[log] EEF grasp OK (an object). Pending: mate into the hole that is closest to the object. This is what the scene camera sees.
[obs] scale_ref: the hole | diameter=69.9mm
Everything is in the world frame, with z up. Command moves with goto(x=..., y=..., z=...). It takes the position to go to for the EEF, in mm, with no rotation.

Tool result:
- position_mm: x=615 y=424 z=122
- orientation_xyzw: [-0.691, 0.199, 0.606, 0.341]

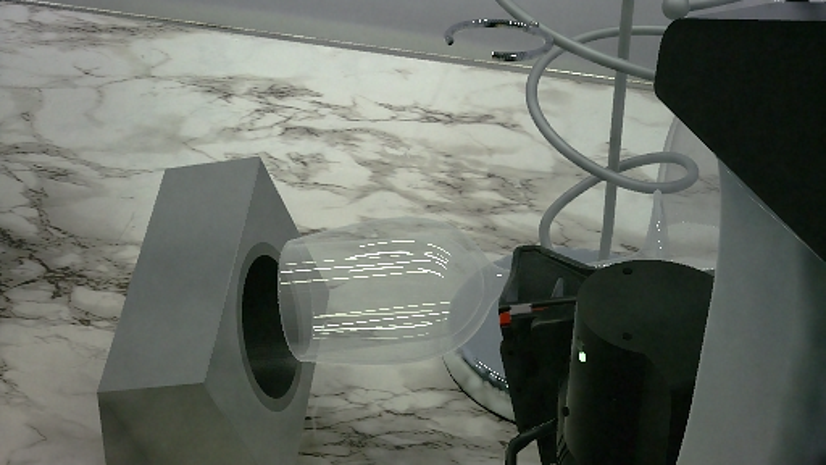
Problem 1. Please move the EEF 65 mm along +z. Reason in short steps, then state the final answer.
Now at x=615 y=424 z=122
Move by x=0 y=0 z=65
x: 615 + 0 = 615
y: 424 + 0 = 424
z: 122 + 65 = 187
=> goto(x=615, y=424, z=187)
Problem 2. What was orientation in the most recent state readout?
[-0.691, 0.199, 0.606, 0.341]
